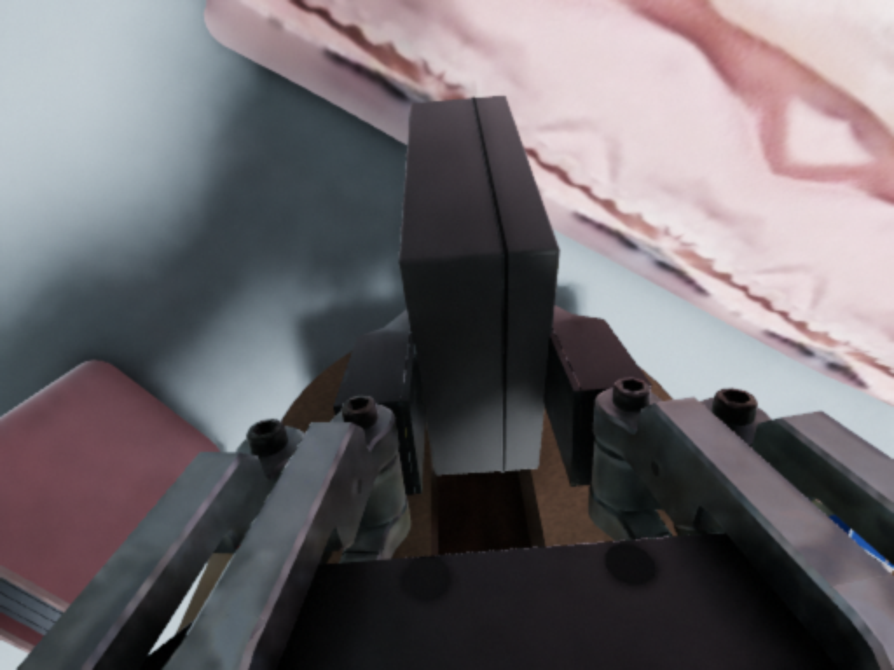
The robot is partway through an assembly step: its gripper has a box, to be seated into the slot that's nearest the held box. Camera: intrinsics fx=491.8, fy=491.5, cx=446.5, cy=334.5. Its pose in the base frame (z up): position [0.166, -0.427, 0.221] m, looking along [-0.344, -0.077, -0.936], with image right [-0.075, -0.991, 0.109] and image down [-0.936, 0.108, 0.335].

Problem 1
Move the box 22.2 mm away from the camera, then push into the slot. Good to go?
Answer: No. That move goes the wrong way. Swing the box's back end 5° away from the camera, pivoting on its leading end. Shift the box 22.2 mm towards the camera. Then push it straight in.
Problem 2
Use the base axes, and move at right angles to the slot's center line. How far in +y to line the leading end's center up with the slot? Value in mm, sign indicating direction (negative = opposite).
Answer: 3.7
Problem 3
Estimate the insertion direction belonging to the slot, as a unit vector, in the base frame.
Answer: [-0.95, -0.03, -0.31]
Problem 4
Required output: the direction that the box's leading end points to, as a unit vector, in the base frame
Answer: [-0.92, -0.05, -0.39]
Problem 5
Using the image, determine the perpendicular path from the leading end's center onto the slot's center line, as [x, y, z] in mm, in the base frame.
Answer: [-6.8, 3.7, 20.8]
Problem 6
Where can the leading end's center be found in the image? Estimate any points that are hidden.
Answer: [475, 364]
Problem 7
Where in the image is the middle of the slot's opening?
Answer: [477, 440]
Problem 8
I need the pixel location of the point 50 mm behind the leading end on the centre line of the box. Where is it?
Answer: [469, 232]
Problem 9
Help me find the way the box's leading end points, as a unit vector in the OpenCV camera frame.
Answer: [0.07, 0.72, 0.69]
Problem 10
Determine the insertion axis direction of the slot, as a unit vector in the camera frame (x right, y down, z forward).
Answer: [0.06, 0.79, 0.62]
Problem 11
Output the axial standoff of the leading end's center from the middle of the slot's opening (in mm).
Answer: 11.1 mm
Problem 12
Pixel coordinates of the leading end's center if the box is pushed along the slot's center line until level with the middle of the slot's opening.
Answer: [476, 389]
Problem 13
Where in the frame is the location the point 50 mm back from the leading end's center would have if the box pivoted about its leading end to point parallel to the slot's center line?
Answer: [470, 223]
